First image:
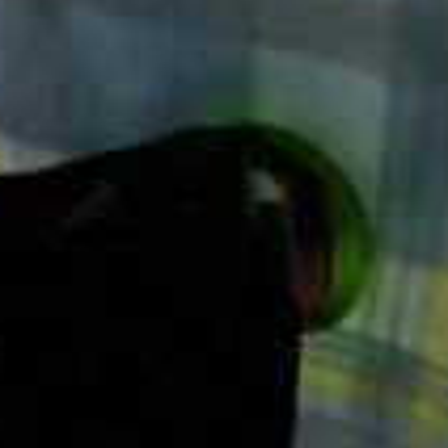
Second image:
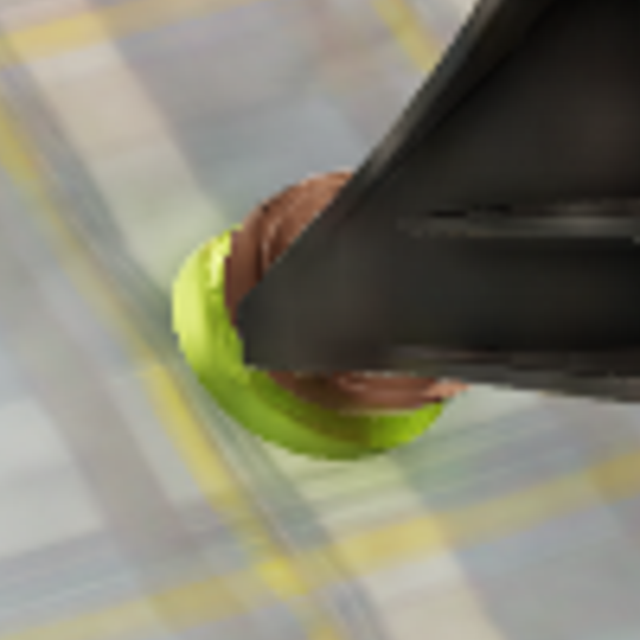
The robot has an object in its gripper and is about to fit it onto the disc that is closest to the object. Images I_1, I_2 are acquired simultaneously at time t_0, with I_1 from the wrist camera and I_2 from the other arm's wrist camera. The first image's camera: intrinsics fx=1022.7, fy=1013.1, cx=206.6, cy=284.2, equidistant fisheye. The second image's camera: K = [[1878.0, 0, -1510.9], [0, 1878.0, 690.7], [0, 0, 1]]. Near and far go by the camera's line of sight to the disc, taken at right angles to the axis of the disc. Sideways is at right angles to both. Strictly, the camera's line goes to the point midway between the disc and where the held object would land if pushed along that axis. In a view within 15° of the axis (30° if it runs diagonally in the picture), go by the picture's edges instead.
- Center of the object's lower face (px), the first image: (224, 241)
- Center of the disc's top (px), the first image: (248, 241)
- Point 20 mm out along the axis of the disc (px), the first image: (195, 288)
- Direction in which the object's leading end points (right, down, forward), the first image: [0.36, -0.49, 0.80]
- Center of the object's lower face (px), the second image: (348, 299)
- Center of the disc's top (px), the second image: (326, 327)
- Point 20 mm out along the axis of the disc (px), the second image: (438, 266)
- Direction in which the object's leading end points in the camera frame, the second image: [-0.04, 0.19, 0.98]
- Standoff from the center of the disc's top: 4.5 mm
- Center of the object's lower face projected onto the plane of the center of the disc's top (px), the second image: (323, 312)
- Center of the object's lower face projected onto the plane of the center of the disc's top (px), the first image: (235, 231)

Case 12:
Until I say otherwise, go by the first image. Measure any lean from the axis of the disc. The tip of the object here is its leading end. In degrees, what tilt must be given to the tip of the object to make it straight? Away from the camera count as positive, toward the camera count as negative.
-5°

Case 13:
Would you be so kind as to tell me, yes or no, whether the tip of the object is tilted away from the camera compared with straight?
Yes

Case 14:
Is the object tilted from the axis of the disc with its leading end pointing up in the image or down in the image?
Up

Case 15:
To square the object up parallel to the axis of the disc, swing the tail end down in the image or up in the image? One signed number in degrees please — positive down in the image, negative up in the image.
-7

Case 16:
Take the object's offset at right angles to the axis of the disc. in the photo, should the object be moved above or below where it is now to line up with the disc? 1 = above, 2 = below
2

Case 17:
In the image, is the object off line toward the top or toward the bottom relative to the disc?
Toward the top
